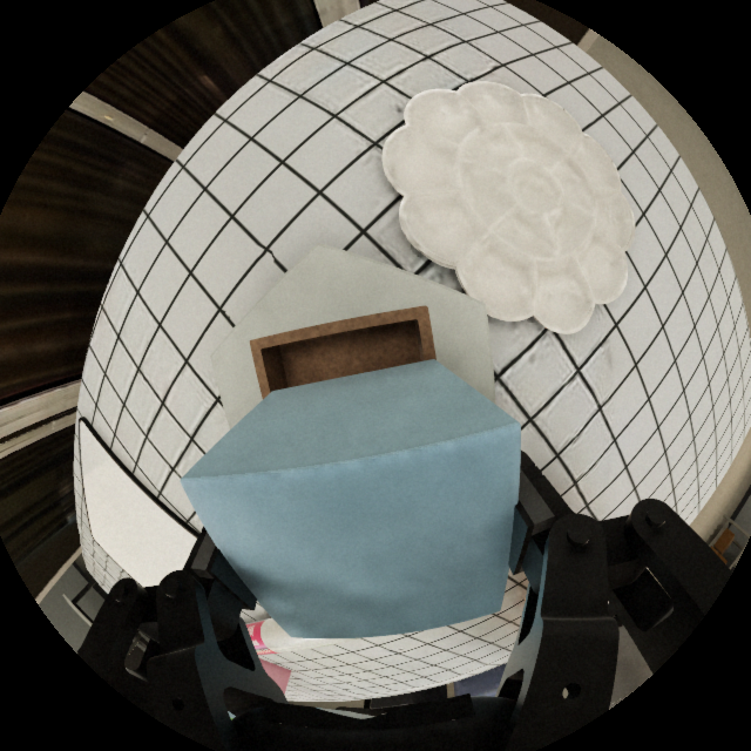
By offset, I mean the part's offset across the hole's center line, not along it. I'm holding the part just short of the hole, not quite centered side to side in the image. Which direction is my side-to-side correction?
Leftward.
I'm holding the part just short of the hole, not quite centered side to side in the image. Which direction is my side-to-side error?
Rightward.
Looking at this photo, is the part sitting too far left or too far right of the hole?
It's sitting too far right.
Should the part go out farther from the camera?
No
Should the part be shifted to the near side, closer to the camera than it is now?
Yes
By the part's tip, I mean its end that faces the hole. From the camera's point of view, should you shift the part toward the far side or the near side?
The near side
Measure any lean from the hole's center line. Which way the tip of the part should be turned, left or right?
It should be turned to the right.
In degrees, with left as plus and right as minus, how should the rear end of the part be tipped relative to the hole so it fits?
+6°
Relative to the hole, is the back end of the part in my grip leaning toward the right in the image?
Yes
